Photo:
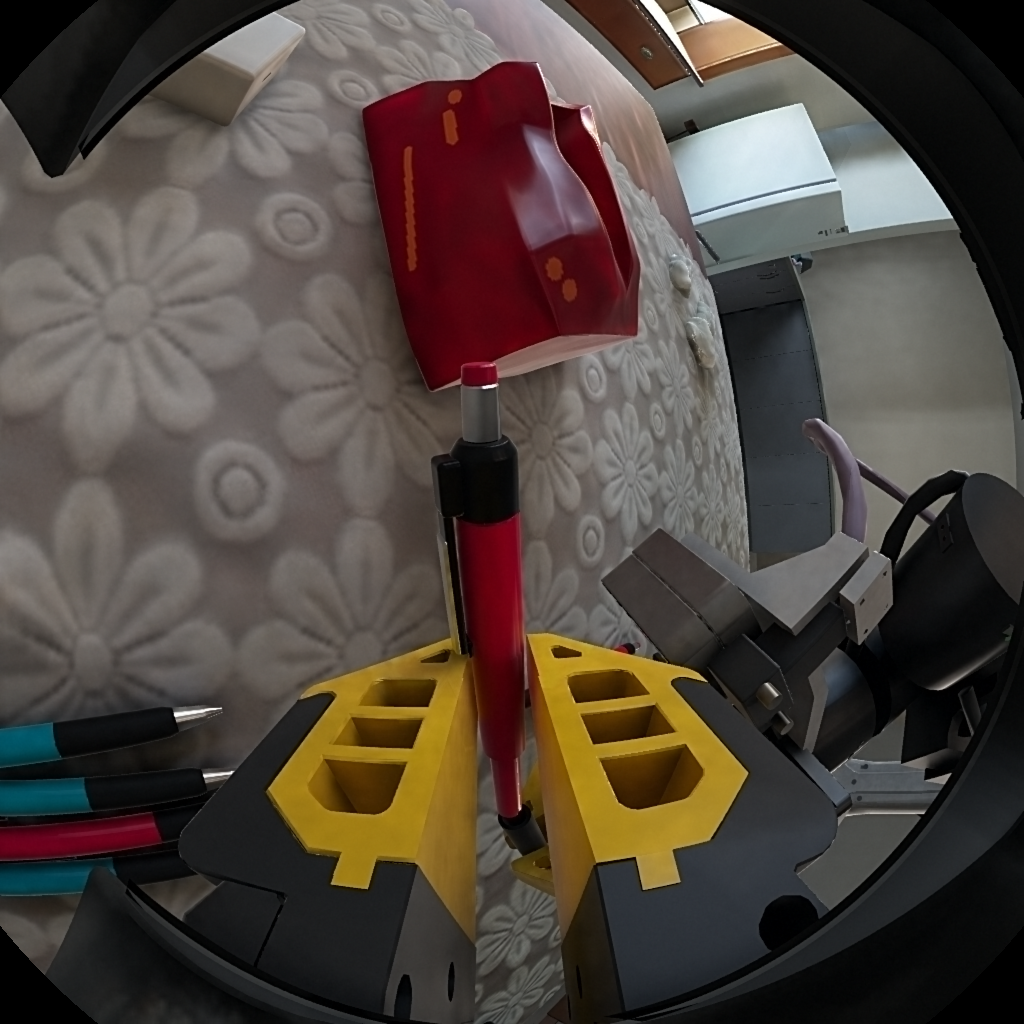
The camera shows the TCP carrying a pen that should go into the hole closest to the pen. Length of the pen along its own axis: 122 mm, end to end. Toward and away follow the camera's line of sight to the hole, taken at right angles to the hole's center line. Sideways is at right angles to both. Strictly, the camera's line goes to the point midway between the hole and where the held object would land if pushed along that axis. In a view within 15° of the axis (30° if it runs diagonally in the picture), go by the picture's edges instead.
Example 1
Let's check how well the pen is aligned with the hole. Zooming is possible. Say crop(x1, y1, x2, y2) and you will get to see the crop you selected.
crop(470, 750, 570, 850)
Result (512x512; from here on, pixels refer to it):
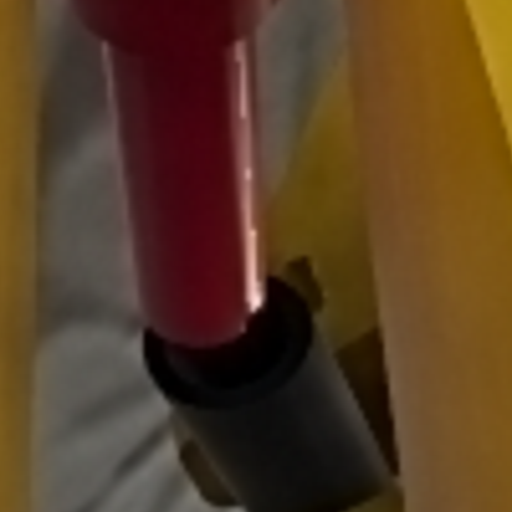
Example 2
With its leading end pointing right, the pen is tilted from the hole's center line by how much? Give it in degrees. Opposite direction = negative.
-10
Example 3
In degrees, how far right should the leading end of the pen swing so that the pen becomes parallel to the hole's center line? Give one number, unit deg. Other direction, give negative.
10
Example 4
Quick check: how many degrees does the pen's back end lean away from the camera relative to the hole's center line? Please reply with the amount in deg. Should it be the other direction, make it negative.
-7
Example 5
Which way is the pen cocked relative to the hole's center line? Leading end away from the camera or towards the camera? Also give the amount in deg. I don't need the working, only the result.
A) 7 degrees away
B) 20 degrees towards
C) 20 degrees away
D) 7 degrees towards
A
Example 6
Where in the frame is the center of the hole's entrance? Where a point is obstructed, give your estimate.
[227, 337]
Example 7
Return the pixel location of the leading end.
[200, 292]
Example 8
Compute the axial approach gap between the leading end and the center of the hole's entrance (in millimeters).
6.3 mm
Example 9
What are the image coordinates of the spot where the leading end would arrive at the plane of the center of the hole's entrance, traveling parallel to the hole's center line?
[226, 337]
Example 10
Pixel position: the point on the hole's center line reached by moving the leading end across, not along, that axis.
[201, 292]
